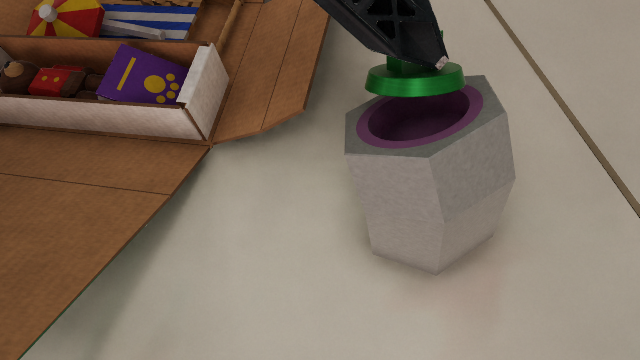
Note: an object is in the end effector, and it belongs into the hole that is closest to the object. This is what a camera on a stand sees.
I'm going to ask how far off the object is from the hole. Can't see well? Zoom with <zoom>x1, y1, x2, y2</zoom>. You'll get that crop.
<zoom>320, 30, 540, 250</zoom>
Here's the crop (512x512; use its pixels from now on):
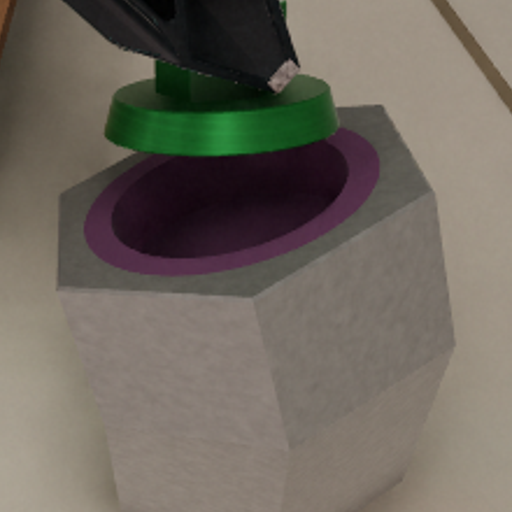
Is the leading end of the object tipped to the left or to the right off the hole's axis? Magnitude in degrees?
left, 13°
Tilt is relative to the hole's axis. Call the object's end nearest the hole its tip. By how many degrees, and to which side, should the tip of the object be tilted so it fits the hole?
13° to the right
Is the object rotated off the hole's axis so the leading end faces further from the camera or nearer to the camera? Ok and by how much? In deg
nearer, 11°
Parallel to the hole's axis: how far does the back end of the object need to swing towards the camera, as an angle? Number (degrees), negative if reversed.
11
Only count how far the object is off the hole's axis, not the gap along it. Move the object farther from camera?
No
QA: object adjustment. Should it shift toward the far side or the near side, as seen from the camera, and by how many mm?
Near side, 5.5 mm
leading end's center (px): (219, 130)
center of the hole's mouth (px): (225, 192)
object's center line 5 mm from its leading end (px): (219, 102)
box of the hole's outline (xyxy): [111, 134, 348, 258]
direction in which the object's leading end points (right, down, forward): [0.07, 0.92, 0.40]
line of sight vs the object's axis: 77°
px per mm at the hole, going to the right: 5.6
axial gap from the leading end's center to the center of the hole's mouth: 9.7 mm
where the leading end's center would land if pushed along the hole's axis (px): (230, 176)
